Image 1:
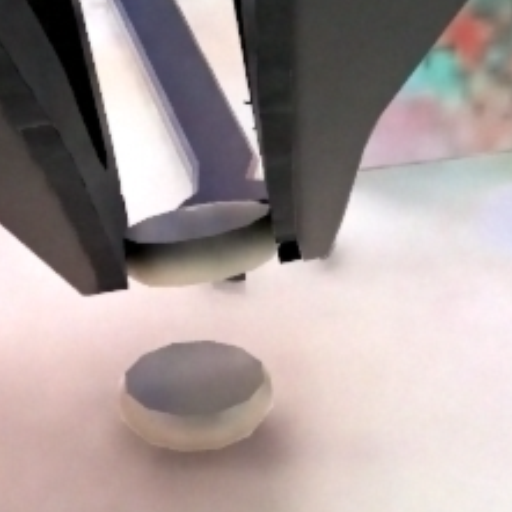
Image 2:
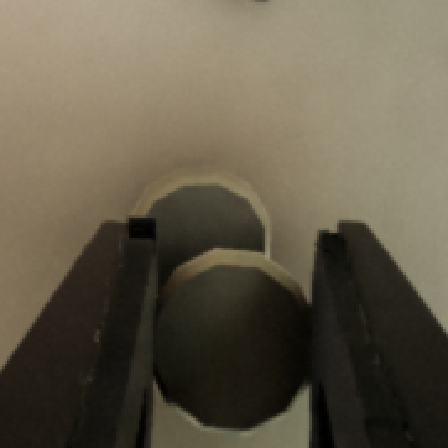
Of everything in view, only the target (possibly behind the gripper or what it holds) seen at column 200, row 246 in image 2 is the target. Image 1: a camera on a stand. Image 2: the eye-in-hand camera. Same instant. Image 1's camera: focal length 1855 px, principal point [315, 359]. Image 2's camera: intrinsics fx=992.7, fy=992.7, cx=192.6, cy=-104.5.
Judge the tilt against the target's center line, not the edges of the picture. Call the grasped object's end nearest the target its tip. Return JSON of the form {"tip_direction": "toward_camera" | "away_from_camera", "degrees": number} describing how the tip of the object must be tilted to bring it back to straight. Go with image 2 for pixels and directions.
{"tip_direction": "toward_camera", "degrees": 15.6}
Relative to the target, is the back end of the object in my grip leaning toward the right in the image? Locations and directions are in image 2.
No
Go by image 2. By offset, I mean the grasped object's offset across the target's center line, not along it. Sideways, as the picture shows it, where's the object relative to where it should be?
Too far right
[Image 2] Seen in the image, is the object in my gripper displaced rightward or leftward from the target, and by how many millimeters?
Rightward, 1.2 mm
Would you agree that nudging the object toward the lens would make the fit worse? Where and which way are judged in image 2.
No
